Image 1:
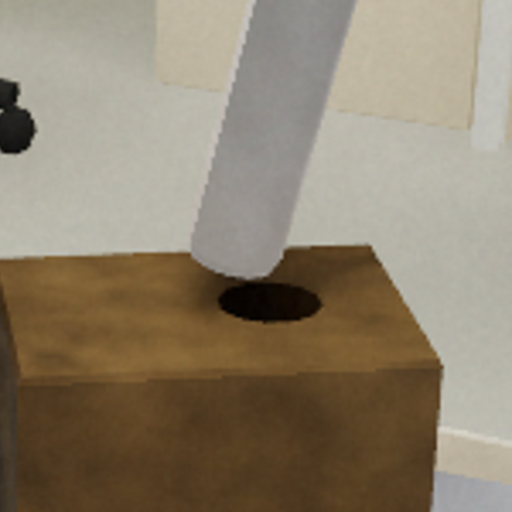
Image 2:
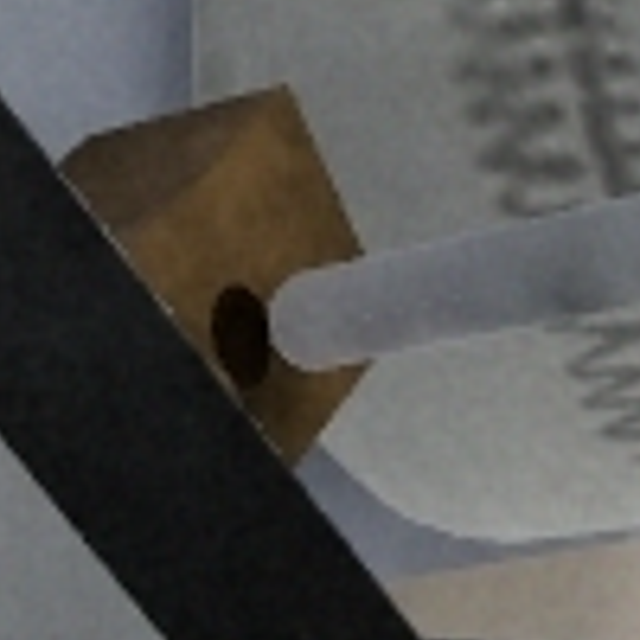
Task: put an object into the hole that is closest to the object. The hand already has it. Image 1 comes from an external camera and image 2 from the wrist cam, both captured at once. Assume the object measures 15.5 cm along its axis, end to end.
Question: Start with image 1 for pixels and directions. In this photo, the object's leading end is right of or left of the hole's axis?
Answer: left
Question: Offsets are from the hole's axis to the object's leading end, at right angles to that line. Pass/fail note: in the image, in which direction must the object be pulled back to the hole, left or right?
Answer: Right
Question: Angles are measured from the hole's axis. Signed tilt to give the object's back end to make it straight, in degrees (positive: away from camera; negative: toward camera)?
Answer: +3.1°
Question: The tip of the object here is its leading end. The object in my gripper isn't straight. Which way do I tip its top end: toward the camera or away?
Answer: Away from the camera.
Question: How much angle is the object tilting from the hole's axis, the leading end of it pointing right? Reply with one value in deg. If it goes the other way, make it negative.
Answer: -12.5
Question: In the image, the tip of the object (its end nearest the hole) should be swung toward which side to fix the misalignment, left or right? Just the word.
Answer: right
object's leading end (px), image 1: (229, 262)
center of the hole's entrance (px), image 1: (269, 302)
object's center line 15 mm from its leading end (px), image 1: (276, 92)
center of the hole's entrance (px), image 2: (242, 335)
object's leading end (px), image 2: (296, 324)
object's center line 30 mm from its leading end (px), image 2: (568, 264)
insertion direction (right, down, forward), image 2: [-0.85, 0.27, 0.45]
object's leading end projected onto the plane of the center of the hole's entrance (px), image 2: (265, 330)
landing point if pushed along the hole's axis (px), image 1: (228, 297)
